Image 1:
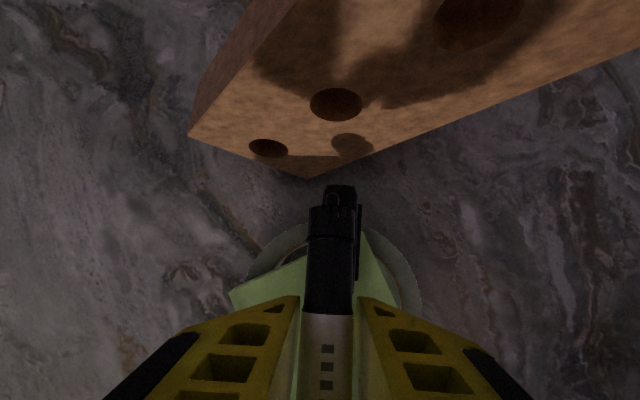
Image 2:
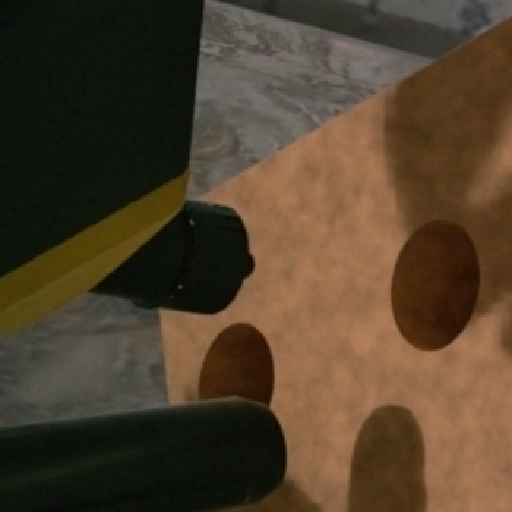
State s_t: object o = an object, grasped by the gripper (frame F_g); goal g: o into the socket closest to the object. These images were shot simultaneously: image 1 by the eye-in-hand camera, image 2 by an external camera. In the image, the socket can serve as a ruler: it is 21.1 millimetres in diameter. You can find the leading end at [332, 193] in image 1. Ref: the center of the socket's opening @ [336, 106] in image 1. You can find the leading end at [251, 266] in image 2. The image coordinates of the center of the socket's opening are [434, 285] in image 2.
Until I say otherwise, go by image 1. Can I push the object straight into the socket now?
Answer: No. Move the object 1.9 mm nearer to the camera. Then slide it straight in.

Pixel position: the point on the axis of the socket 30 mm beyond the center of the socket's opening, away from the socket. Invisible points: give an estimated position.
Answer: [333, 175]

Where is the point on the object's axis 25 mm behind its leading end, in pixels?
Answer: [329, 262]

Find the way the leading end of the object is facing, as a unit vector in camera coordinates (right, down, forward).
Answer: [0.05, -0.95, 0.31]

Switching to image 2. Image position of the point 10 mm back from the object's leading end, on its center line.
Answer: [198, 257]

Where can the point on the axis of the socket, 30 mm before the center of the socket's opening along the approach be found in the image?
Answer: [287, 260]

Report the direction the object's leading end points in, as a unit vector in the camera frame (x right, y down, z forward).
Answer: [0.72, 0.15, 0.67]

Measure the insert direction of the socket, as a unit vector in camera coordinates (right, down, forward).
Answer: [0.73, 0.14, 0.67]

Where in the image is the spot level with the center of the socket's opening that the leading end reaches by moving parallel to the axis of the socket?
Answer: [429, 295]

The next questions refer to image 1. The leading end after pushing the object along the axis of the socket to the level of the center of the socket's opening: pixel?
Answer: [336, 109]
